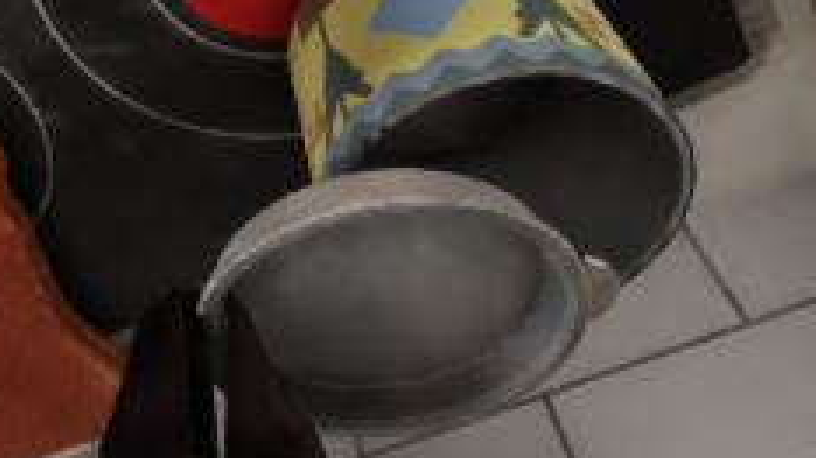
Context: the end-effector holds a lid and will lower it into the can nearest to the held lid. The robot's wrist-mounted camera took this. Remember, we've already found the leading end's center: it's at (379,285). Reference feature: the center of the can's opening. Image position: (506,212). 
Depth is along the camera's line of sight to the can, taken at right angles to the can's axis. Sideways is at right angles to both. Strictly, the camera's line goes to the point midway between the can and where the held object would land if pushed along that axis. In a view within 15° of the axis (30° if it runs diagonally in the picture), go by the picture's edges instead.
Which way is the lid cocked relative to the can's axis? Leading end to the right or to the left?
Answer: right

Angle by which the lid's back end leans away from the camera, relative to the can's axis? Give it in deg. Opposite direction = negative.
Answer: 3

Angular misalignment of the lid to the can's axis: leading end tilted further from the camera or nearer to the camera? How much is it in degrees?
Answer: 3 deg nearer

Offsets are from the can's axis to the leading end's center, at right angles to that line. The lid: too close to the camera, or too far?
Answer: Too far

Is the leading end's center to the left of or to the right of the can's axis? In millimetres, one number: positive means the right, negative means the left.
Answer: -24
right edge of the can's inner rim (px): (683,164)
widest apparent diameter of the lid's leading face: 340 px
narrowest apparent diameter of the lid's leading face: 209 px
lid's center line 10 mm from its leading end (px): (390,335)
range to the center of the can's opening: 17.5 cm
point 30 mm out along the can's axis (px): (571,361)
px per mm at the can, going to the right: 6.0
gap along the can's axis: 6 mm
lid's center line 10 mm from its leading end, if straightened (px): (391,333)
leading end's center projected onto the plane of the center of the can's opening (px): (372,258)
